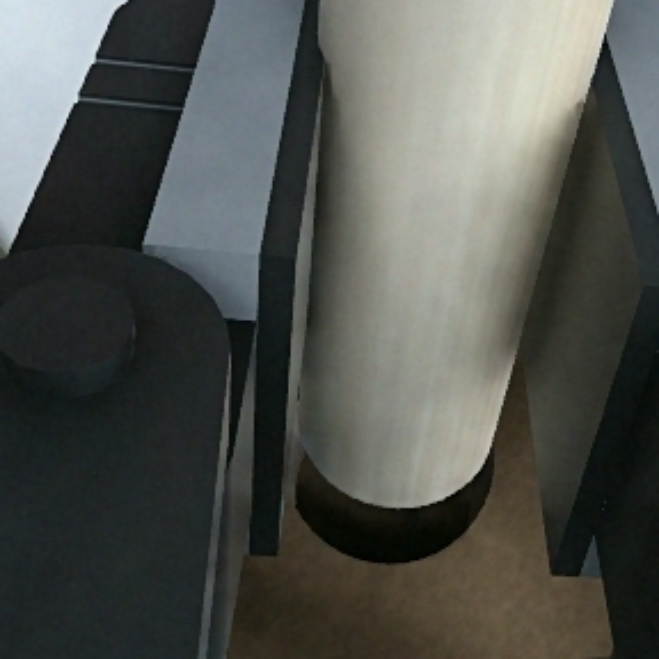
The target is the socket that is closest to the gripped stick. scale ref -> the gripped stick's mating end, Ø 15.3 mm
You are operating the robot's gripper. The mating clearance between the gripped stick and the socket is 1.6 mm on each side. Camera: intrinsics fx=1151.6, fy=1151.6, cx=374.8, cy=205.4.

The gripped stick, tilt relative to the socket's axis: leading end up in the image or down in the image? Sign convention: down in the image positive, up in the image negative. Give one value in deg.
25
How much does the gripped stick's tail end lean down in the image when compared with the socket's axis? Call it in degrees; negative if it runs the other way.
-25
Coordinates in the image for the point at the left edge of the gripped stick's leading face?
x=297, y=427
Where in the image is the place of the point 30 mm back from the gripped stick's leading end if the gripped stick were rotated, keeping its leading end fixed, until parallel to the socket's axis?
x=409, y=323
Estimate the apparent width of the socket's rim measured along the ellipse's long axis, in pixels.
214 px
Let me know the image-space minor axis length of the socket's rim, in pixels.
210 px
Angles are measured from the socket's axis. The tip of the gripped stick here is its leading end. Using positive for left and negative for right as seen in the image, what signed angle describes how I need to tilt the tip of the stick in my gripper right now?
-4°
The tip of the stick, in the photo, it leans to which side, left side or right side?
left
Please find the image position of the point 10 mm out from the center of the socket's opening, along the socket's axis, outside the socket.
x=392, y=431
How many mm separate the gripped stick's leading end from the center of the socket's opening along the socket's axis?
Can't tell exactly when looking along the axis: roughly 7 to 18 mm. A look from the side would help.
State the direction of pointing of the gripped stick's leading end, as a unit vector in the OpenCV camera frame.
[-0.09, 0.73, 0.68]
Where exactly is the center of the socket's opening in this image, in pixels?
x=388, y=453
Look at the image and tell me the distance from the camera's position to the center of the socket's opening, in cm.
10.3 cm
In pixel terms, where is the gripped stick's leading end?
x=393, y=432
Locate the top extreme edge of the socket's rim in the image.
x=388, y=350
